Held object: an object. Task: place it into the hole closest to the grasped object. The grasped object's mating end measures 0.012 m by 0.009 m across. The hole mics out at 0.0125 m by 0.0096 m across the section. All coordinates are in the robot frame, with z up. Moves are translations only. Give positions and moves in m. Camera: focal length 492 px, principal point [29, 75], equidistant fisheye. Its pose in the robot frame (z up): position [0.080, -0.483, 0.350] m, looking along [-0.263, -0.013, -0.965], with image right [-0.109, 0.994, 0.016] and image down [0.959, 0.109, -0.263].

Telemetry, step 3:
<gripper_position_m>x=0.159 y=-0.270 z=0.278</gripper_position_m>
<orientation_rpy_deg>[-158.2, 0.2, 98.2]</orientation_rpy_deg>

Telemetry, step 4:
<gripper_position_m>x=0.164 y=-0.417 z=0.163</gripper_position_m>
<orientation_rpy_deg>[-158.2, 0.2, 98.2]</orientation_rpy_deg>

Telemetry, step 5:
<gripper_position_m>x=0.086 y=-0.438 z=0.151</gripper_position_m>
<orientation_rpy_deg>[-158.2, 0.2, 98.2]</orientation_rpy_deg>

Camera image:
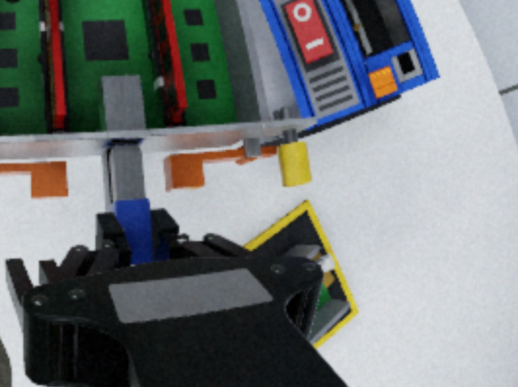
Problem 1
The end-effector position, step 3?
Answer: x=0.159 y=-0.270 z=0.278
